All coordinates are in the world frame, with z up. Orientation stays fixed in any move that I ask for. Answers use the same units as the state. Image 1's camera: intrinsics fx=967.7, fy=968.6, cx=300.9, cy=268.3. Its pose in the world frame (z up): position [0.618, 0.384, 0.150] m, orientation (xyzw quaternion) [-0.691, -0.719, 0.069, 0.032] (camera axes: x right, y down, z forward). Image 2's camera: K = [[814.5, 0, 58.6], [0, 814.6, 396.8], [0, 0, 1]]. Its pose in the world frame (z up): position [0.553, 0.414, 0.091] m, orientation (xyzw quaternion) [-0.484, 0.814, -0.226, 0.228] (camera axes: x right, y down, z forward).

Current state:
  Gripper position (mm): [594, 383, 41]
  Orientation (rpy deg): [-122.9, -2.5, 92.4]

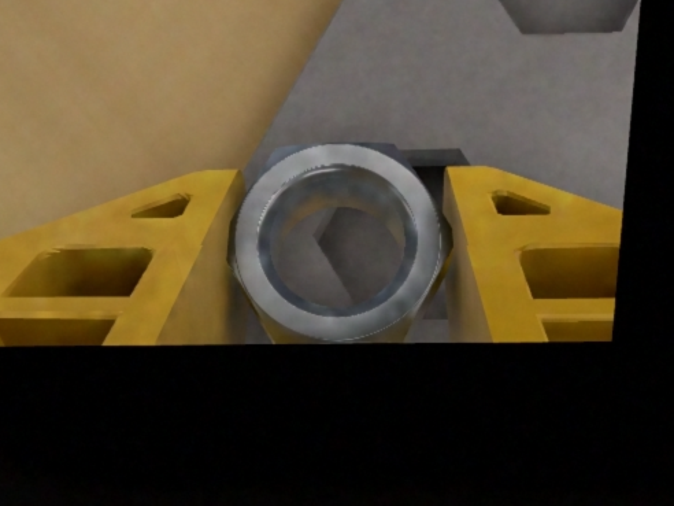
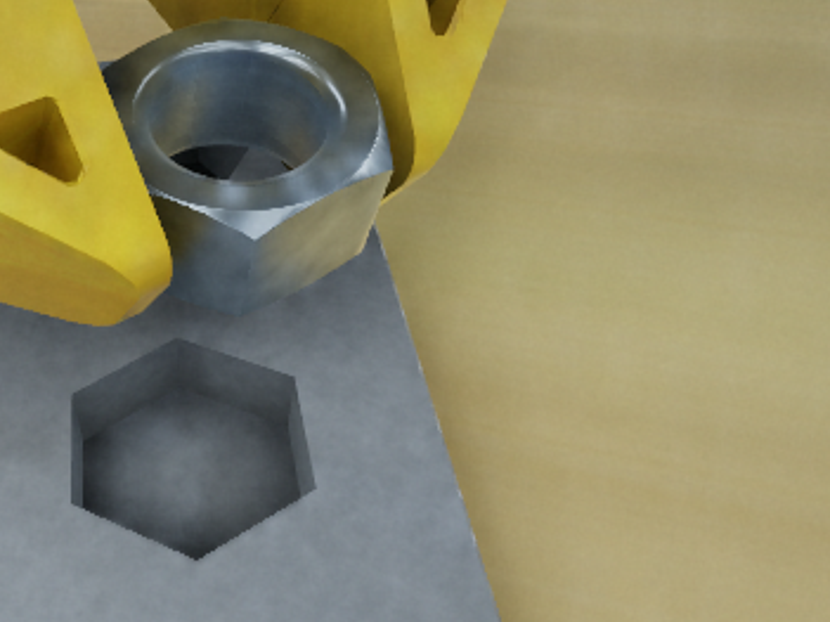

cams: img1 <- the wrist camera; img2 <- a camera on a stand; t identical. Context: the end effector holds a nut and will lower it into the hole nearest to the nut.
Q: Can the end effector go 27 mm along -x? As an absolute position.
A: [567, 383, 41]

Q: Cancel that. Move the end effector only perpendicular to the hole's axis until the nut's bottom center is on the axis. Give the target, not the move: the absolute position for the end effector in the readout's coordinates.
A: [586, 392, 41]

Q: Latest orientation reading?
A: [-122.9, -2.5, 92.4]
